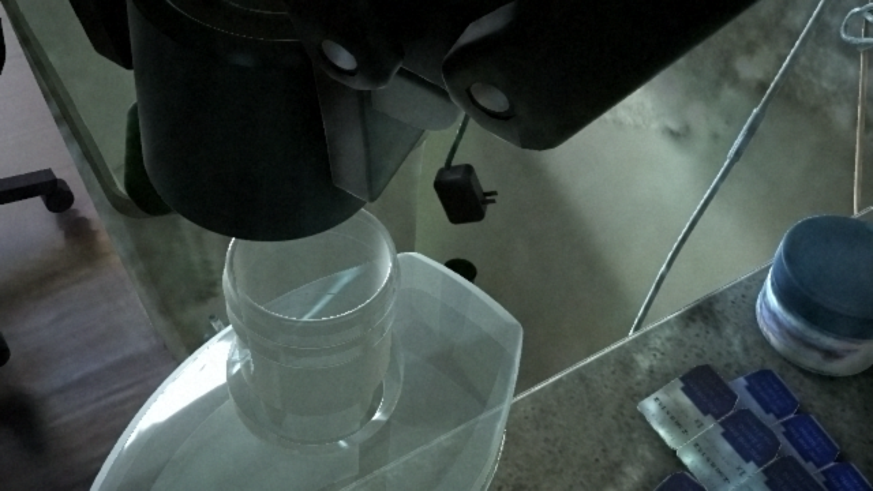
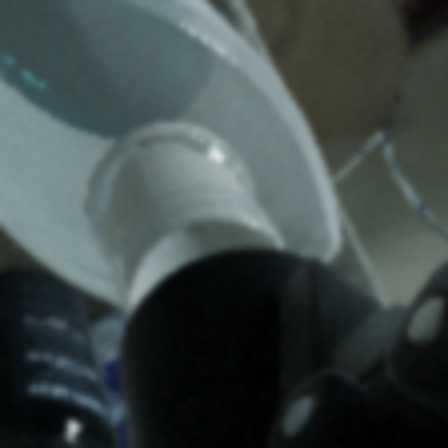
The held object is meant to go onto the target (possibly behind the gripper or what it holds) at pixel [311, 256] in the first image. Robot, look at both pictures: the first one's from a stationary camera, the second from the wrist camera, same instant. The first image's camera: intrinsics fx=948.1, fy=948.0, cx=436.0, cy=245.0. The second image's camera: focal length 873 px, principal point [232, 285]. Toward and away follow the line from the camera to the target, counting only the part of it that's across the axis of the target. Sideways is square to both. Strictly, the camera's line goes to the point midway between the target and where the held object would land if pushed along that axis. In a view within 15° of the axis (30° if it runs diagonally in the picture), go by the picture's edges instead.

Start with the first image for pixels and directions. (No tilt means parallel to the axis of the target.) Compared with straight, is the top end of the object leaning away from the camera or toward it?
Toward
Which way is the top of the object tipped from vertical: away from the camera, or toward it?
toward
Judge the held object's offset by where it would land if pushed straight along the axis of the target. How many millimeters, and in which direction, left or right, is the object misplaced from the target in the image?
7.0 mm, left
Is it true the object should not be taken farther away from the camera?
No
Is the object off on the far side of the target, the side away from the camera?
No
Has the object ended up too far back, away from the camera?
No
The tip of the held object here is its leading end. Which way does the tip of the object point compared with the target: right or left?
Left
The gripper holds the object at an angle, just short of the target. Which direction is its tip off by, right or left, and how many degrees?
Left, 5 degrees
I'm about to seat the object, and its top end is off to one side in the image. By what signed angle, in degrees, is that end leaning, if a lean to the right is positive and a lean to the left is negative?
5°
